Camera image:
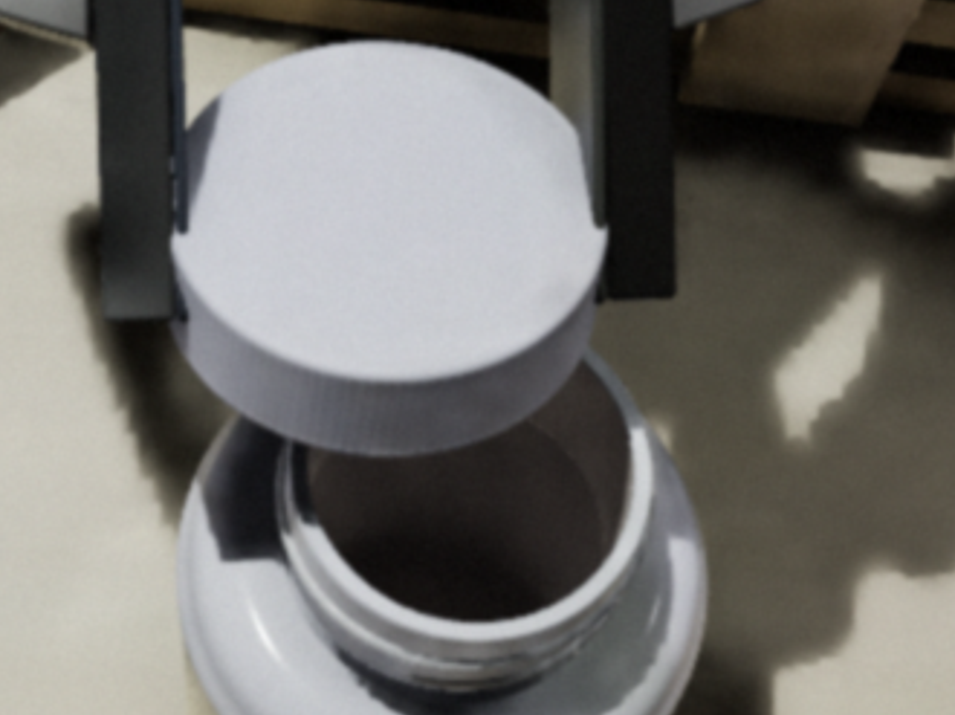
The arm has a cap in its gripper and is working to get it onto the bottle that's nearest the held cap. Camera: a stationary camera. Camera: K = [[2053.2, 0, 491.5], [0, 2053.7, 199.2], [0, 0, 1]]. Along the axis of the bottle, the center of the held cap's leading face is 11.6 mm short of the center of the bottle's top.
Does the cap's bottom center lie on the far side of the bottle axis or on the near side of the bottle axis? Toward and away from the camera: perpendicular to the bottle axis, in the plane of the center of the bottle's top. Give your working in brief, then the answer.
Bottom at [381, 277], bottle at [472, 462]
Gap along the axis ≈ 11.6 mm
Pushed straight on, it lands at [373, 332]
Its miss has a component of 107.6 px to the far side
Scale that way ≈ 9.52 px/mm
Offset = 107.6 / 9.52 = 11.3 mm
Answer: far side
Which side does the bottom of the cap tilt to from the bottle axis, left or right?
right
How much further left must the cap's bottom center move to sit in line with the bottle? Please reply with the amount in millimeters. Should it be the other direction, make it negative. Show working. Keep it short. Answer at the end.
Bottom at [381, 277], bottle at [472, 462]
Gap along the axis ≈ 11.6 mm
Pushed straight on, it lands at [373, 332]
Its miss has a component of 122.7 px left
Scale that way ≈ 10.45 px/mm
Offset = 122.7 / 10.45 = 11.7 mm
Answer: -11.7
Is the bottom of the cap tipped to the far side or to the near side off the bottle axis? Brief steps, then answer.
Bottom at [381, 277]
10 mm back along its center line: [387, 206]
If it were straight, that would be at [389, 224]
The difference has a component of 17.6 px to the far side
At about 9.84 px/mm, that's 17.6 / 9.84 = 1.8 mm
Its upper end leans asin(1.8 / 10) = 10° that way, so its bottom points to the near side
Answer: near side
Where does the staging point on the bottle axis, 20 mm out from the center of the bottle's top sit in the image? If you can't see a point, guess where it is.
[497, 372]
